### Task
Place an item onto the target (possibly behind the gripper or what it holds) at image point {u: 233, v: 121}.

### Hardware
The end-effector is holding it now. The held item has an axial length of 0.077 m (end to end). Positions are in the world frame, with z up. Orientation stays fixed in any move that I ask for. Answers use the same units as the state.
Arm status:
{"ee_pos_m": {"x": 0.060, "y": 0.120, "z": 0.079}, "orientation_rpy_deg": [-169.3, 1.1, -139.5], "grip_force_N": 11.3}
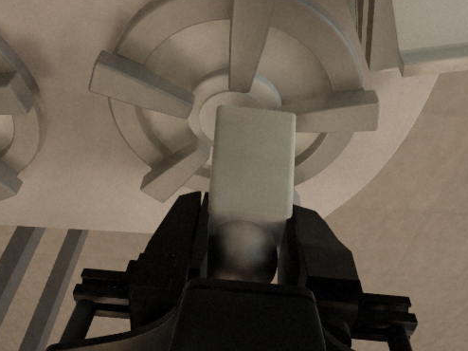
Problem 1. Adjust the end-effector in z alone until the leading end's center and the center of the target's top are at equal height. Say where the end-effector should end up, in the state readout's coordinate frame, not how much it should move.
{"x": 0.060, "y": 0.120, "z": 0.058}
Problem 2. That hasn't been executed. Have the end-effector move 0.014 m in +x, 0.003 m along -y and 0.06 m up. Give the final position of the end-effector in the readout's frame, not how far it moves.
{"x": 0.074, "y": 0.117, "z": 0.139}
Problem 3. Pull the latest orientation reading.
[-169.3, 1.1, -139.5]
